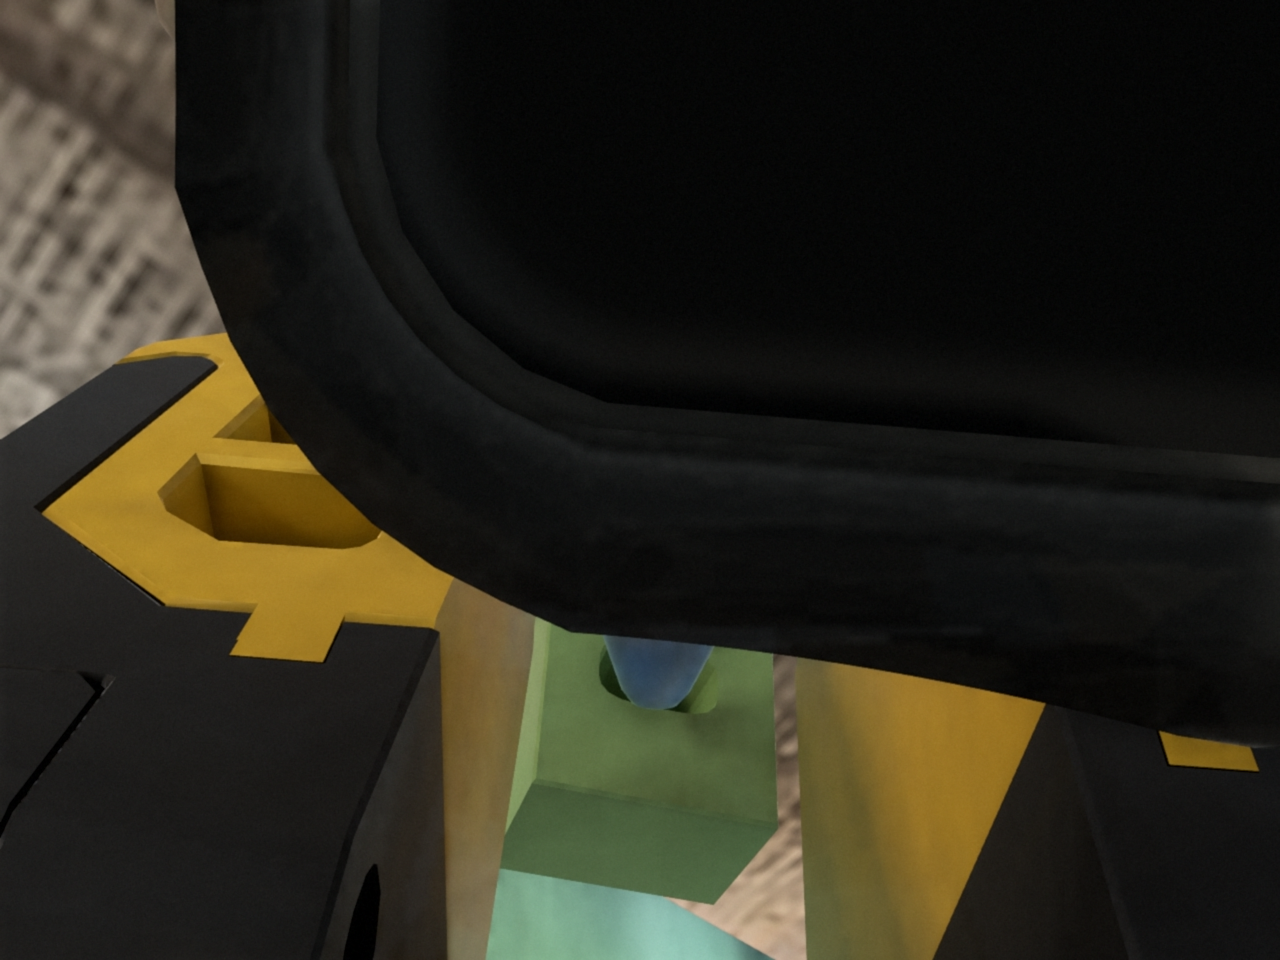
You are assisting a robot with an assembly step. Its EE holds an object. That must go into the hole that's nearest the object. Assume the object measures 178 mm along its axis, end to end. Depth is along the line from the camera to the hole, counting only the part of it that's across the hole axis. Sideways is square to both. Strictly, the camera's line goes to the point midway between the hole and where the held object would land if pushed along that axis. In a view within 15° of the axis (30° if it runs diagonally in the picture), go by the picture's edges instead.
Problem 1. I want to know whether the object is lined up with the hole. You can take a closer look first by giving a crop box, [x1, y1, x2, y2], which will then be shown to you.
[500, 530, 790, 820]
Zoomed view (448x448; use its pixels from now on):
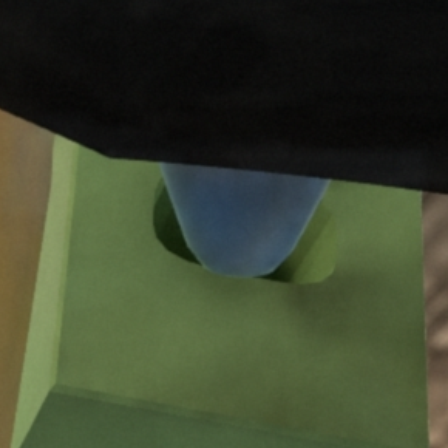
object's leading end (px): [237, 262]
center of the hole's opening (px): [245, 225]
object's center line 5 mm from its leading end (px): [241, 218]
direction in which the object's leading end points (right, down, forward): [-0.04, 0.70, 0.72]
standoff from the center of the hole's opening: 4 mm
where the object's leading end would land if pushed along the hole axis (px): [218, 295]
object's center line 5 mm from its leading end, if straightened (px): [260, 224]
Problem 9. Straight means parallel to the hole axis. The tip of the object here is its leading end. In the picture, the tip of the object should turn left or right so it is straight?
left
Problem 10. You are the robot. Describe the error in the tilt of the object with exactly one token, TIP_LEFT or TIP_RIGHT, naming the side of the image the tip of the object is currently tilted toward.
TIP_RIGHT
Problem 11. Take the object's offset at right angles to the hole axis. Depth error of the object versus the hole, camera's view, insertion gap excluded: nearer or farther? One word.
nearer
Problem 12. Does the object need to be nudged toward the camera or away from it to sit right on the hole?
Away from it
